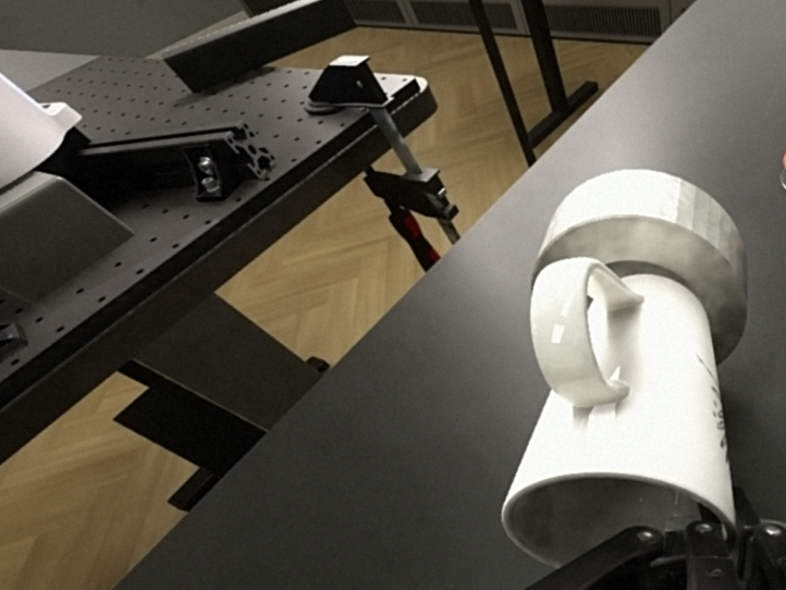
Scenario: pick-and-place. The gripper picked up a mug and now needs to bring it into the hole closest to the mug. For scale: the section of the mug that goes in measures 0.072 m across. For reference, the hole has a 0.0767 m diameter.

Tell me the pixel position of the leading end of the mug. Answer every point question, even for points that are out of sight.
[647, 333]
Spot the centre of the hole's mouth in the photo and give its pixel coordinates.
[638, 319]
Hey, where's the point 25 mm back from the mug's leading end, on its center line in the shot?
[643, 361]
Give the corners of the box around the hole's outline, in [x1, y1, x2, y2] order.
[572, 260, 705, 364]
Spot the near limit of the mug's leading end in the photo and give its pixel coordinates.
[657, 274]
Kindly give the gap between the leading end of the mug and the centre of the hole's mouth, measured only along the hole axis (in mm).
10.0
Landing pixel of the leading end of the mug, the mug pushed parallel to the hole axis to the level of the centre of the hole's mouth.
[649, 319]
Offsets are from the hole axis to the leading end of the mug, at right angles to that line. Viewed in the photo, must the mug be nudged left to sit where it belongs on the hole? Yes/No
Yes
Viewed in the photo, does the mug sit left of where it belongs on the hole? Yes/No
No
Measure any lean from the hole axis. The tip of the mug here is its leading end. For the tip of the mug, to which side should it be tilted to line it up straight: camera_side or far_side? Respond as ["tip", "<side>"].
["tip", "camera_side"]
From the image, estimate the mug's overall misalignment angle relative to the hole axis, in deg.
10.9
